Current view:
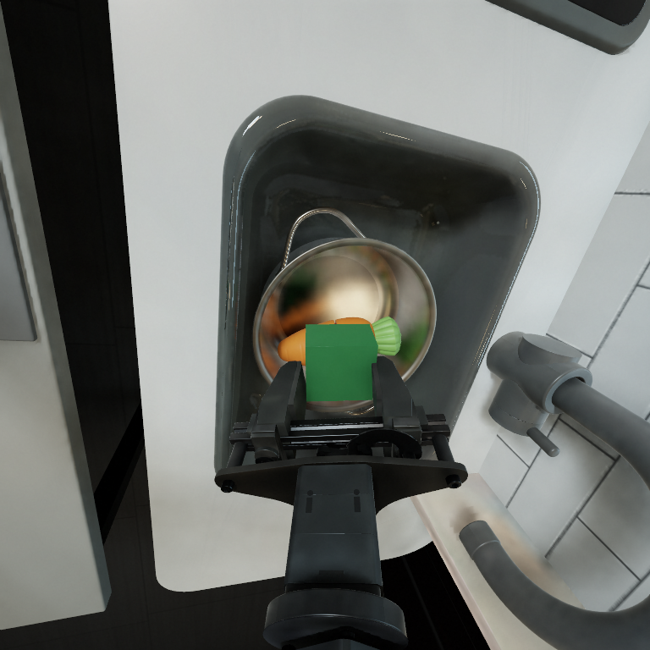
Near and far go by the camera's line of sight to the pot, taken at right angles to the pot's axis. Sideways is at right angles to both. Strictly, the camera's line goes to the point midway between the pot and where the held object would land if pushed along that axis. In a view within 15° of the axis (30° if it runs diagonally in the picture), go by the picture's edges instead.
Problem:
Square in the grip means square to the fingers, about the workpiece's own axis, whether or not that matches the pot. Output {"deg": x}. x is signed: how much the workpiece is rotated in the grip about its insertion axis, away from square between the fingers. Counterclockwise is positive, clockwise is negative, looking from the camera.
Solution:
{"deg": -6.8}

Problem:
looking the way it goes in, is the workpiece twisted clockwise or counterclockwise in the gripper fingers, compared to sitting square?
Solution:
clockwise

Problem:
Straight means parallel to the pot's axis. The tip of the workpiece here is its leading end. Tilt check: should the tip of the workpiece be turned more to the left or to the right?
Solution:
left

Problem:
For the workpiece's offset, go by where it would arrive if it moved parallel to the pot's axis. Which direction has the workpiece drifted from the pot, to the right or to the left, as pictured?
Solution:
It has drifted to the left.

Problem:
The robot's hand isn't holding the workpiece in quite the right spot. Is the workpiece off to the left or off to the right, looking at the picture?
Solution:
It's off to the left.

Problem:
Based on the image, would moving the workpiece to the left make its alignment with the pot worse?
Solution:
Yes
